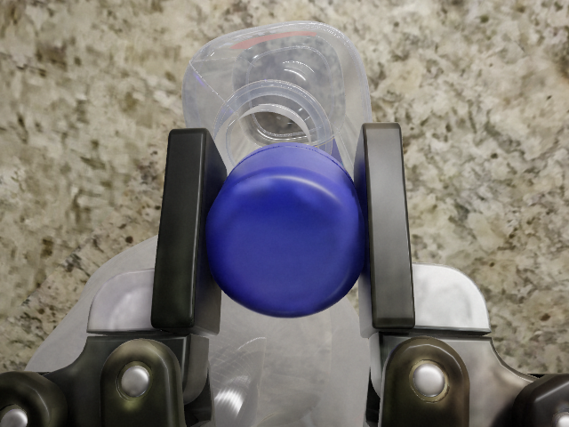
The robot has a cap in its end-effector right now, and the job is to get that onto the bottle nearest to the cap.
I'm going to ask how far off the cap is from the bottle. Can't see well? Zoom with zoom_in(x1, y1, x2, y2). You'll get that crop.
zoom_in(150, 0, 500, 350)
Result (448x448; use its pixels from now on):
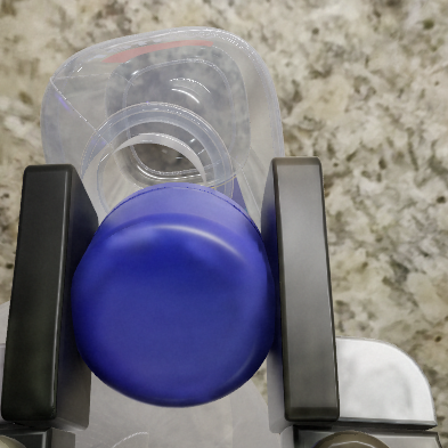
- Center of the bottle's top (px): (148, 203)
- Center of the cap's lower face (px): (178, 270)
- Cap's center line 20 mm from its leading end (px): (171, 319)
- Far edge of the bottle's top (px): (135, 267)
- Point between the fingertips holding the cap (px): (173, 187)
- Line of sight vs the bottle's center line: 14°
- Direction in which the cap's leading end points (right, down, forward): [0.06, -0.35, 0.93]
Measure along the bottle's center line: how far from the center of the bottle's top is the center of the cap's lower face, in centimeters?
Can't tell exactly from nearly end-on: about 0.60 to 1.80 cm. A side view would help.
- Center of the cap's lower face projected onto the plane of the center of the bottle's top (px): (179, 255)
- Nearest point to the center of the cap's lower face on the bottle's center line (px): (144, 213)
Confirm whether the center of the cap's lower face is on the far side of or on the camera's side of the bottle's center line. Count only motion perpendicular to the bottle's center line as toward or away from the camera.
Far side
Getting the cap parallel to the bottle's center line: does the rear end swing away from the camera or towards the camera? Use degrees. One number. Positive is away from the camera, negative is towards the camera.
-1
